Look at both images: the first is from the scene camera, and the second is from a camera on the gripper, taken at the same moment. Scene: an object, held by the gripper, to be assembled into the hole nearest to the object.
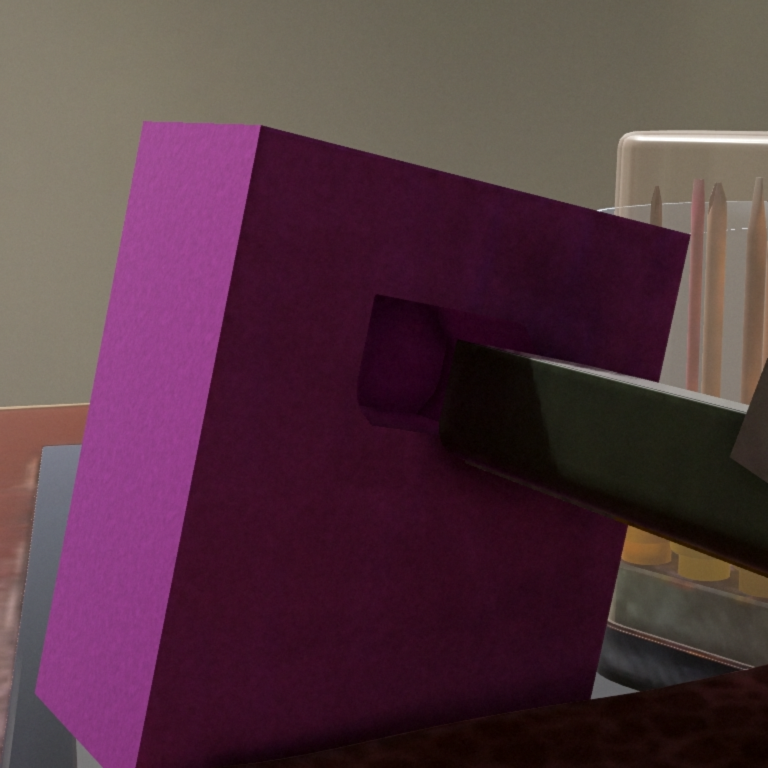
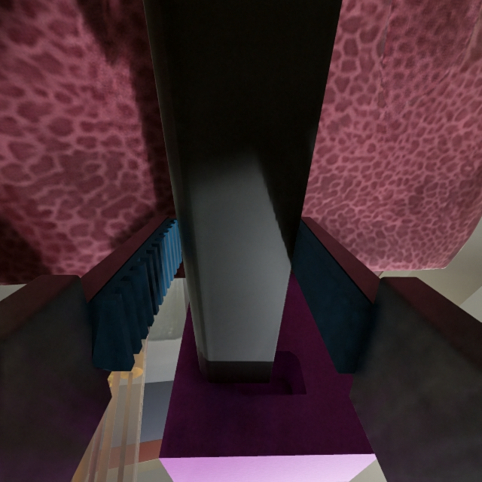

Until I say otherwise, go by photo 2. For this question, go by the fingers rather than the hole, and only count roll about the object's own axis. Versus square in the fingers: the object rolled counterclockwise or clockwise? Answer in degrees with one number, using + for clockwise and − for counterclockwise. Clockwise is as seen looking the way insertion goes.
0
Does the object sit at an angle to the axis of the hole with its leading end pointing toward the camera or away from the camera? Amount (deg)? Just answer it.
0 degrees
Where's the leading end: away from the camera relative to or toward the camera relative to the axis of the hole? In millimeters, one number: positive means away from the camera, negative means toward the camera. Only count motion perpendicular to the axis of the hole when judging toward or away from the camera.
2.5
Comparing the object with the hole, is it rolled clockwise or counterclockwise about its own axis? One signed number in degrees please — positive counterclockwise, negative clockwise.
-1
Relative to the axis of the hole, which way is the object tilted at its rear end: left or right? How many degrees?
0 degrees
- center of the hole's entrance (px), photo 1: (452, 373)
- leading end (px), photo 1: (524, 410)
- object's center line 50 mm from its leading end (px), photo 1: (691, 461)
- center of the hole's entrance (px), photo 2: (266, 371)
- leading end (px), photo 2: (234, 363)
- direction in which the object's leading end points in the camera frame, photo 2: [-0.02, 0.81, 0.58]
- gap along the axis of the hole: 0.2 mm
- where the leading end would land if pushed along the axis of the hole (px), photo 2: (234, 363)
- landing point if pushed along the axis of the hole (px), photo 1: (523, 410)
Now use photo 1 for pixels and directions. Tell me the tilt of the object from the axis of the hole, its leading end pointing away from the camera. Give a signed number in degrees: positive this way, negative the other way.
0
